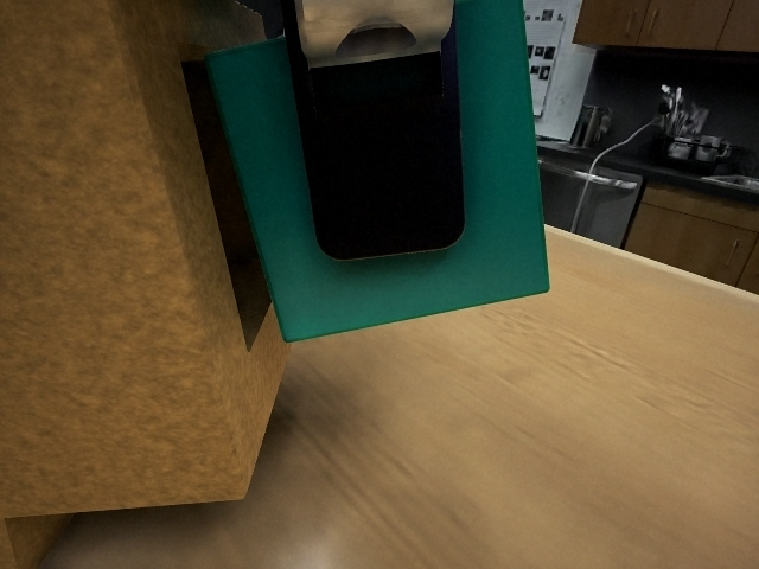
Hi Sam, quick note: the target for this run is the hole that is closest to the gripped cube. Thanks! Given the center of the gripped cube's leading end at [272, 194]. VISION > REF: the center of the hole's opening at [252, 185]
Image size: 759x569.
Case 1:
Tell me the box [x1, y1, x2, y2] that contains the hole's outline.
[175, 39, 291, 354]
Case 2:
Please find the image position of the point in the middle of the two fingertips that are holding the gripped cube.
[384, 226]
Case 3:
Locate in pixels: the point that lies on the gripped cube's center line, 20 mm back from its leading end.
[373, 173]
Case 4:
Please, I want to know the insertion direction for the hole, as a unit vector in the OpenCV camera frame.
[-1.00, 0.09, 0.02]
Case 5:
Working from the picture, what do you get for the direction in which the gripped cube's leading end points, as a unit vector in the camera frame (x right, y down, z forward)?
[-0.98, 0.19, 0.04]
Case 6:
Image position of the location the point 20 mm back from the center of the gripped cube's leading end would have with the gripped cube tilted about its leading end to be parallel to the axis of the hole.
[375, 184]
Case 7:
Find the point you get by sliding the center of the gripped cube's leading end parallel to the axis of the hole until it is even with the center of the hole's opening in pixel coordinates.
[255, 195]
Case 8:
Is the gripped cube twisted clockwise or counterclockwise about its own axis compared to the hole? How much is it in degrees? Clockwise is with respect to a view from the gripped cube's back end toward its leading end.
5.7° clockwise
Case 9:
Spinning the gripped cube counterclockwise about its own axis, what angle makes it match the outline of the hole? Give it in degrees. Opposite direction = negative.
5.7
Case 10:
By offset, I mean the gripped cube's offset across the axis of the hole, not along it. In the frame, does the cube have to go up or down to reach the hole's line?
It has to go up in the frame.
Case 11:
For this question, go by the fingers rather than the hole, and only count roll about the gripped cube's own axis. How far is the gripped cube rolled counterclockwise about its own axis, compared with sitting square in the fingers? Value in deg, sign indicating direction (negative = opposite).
-2.5
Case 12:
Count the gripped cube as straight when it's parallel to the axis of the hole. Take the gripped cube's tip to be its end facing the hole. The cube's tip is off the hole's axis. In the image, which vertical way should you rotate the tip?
Up
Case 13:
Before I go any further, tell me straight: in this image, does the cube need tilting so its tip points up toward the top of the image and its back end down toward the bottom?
Yes
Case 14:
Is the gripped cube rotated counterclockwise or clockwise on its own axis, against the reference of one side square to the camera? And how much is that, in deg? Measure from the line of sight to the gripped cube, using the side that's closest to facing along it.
4.5° counterclockwise
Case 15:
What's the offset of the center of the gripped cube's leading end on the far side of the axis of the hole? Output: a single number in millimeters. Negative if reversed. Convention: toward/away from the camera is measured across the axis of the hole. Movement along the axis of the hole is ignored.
0.6
